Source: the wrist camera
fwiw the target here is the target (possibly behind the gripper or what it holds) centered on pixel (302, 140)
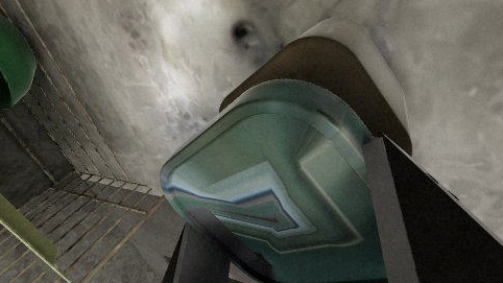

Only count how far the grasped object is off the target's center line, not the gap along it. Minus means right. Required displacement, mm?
5.1 mm
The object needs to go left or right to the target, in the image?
Left
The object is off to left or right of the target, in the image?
Right
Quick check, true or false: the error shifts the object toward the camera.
False
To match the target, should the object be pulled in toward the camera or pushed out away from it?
Pulled in
